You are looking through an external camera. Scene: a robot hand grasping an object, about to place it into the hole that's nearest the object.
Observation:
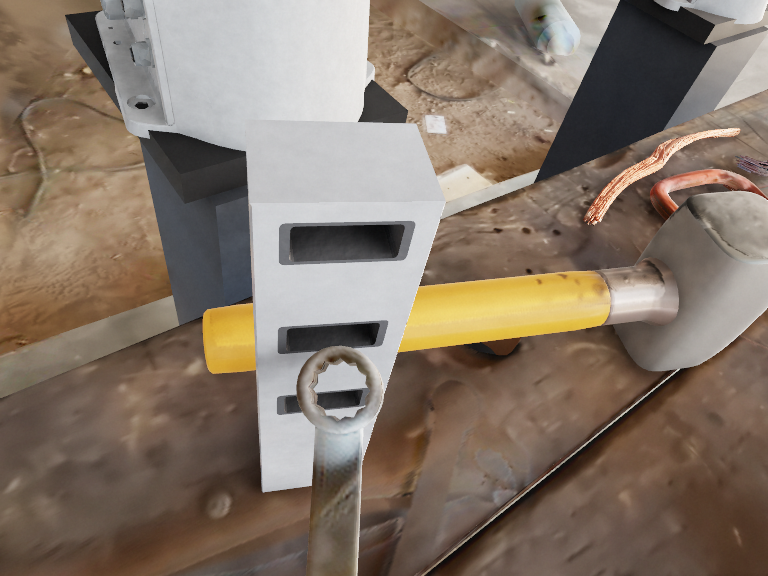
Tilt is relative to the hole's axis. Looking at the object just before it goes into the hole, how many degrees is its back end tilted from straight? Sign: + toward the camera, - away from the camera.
-25°
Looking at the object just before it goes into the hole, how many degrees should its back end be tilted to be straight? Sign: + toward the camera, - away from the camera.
+25°
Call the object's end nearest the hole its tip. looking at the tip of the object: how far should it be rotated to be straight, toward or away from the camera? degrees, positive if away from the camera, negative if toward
+25°
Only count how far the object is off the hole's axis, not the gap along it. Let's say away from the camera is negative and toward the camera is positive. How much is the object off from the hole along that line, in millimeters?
+1.3 mm
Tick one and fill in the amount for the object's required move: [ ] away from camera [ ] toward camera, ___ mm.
Away from camera, 1.3 mm
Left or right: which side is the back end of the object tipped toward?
Left
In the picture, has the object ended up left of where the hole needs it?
No
